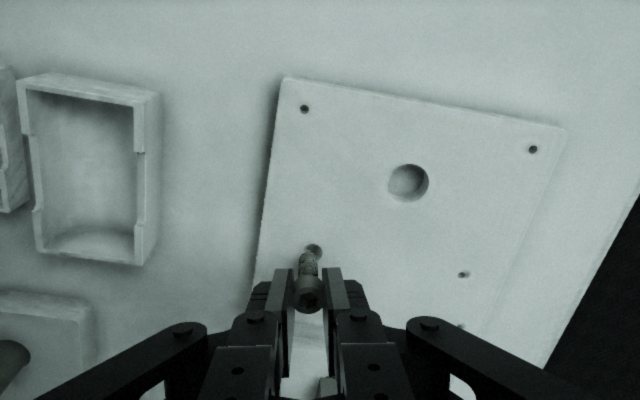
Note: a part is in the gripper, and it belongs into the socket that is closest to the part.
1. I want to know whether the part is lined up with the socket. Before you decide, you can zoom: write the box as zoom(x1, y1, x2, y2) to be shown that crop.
zoom(270, 220, 370, 320)
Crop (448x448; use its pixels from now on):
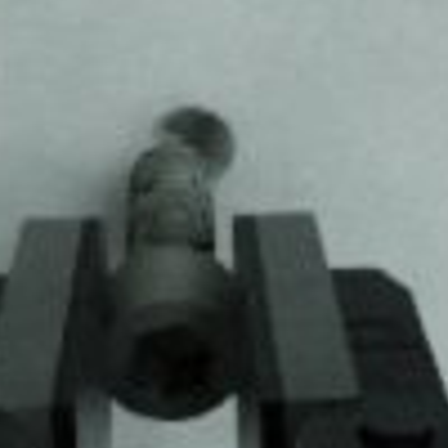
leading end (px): (170, 179)
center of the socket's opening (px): (189, 148)
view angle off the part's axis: 32 deg
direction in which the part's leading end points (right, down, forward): [-0.03, -0.40, 0.92]
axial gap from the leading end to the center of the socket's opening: 2.6 mm
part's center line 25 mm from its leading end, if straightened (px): (171, 346)
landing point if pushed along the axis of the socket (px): (170, 164)
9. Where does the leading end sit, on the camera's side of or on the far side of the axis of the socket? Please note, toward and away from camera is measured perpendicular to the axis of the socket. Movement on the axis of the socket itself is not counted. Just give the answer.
far side
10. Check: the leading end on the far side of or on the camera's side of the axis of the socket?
far side
